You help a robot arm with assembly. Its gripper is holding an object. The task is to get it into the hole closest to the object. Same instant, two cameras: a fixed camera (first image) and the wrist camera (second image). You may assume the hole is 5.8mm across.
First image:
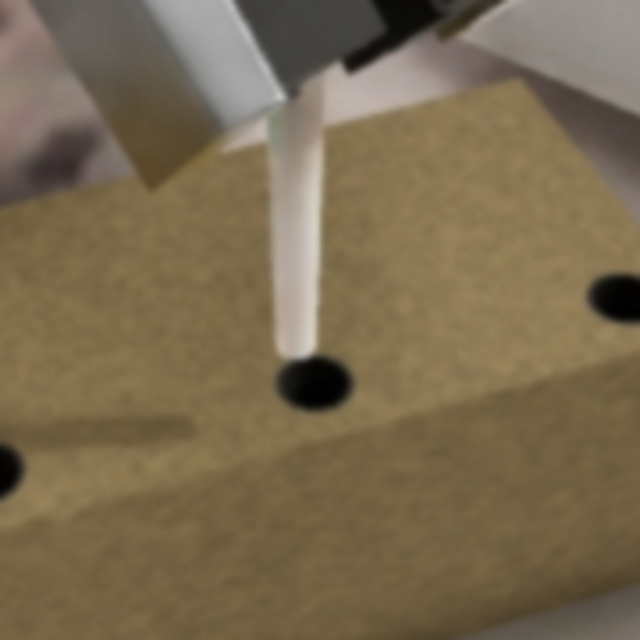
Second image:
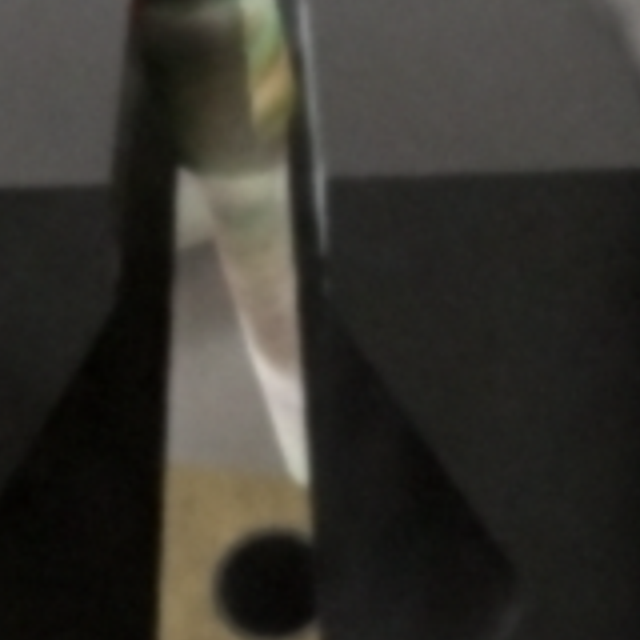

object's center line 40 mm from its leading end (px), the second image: [219, 39]
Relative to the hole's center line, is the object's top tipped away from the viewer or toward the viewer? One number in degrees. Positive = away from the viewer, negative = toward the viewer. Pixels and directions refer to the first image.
-2
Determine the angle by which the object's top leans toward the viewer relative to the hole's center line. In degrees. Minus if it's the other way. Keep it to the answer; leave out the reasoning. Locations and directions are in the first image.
2
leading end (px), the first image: [296, 345]
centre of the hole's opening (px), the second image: [274, 585]
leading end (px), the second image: [318, 460]
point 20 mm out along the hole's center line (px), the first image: [310, 212]
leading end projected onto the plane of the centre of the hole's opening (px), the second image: [338, 528]
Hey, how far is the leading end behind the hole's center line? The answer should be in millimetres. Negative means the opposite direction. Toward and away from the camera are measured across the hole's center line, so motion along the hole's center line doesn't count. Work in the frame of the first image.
-4
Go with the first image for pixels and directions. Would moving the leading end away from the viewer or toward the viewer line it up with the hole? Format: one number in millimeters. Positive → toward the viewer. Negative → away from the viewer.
-4
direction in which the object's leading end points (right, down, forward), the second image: [0.10, 0.58, 0.81]
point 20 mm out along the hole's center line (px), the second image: [223, 435]
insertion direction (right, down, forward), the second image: [0.11, 0.55, 0.83]
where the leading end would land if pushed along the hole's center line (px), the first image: [298, 421]
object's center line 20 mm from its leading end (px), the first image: [292, 163]
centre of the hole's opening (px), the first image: [314, 383]
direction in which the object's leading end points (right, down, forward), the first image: [0.09, 0.74, 0.66]
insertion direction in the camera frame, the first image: [0.10, 0.77, 0.64]
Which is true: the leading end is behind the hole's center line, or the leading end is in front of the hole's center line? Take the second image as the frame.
behind
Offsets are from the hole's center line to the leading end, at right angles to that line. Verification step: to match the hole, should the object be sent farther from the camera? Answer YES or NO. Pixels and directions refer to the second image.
NO
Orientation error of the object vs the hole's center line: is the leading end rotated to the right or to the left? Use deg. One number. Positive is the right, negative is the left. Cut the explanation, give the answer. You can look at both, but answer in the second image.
-1
